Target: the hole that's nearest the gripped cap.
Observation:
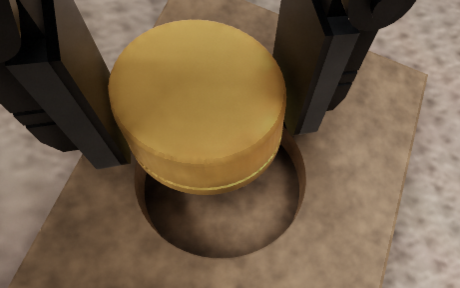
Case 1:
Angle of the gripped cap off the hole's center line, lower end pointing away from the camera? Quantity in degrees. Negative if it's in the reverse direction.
-4
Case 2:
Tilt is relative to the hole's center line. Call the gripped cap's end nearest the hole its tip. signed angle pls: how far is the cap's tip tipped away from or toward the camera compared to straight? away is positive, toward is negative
-4°
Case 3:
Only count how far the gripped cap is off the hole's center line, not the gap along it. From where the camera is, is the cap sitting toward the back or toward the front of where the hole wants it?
back
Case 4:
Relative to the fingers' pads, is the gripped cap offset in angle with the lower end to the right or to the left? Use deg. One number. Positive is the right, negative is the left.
1
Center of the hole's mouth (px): (224, 174)
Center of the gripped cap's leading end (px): (208, 126)
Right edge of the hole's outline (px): (305, 167)
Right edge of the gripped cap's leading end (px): (280, 121)
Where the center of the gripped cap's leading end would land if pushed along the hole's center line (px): (208, 132)
